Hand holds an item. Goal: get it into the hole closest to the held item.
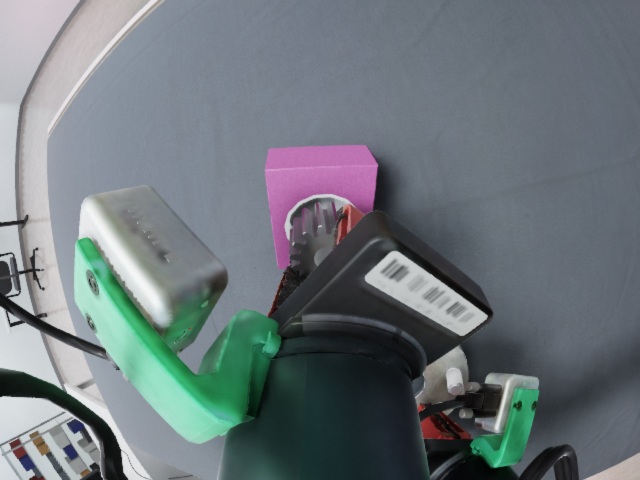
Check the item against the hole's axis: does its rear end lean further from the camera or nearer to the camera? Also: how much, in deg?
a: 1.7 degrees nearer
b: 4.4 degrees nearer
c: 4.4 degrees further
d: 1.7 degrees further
b
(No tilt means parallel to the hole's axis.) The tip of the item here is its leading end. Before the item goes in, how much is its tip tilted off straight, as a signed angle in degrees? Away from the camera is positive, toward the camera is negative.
+4.4°
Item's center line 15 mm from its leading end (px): (326, 246)
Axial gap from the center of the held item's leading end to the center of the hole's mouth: 13 mm
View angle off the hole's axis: 37.9 degrees
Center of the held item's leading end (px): (324, 231)
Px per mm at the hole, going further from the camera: 1.2
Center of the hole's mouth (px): (323, 227)
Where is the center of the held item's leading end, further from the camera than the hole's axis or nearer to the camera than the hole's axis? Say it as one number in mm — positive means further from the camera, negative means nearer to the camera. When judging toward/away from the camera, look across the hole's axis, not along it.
-6
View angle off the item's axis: 34.5 degrees
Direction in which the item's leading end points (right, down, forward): [-0.07, -0.58, 0.81]
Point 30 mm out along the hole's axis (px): (328, 258)
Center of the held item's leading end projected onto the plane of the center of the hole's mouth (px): (322, 219)
